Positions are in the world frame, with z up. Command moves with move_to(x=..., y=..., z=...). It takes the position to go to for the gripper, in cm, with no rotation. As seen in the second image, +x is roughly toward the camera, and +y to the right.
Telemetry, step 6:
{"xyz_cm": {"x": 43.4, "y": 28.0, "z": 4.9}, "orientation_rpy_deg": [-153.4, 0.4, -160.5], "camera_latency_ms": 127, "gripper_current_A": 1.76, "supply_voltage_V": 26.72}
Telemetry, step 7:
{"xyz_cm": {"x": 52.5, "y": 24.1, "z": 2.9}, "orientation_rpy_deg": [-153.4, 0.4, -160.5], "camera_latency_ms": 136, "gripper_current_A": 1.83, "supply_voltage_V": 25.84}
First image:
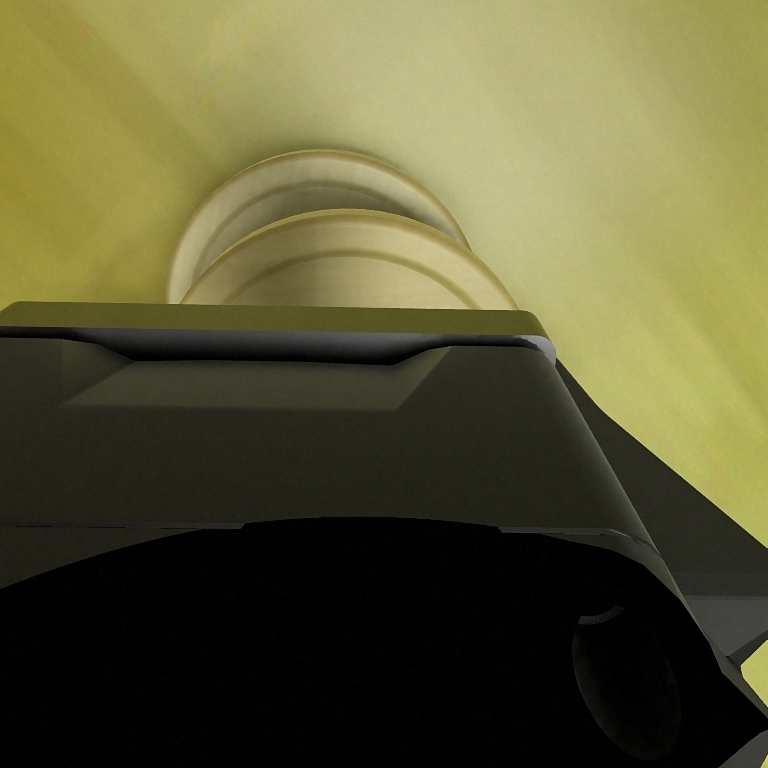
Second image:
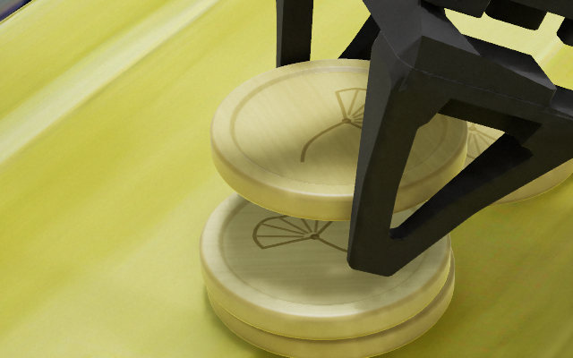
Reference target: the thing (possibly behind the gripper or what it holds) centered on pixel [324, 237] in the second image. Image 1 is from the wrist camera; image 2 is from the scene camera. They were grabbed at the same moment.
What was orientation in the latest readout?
[-153.4, 0.4, -160.5]
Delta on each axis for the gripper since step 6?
{"x": 9.1, "y": -3.9, "z": -2.0}
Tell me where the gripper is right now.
{"x": 52.5, "y": 24.1, "z": 2.9}
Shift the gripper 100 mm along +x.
move_to(x=62.5, y=24.1, z=2.9)
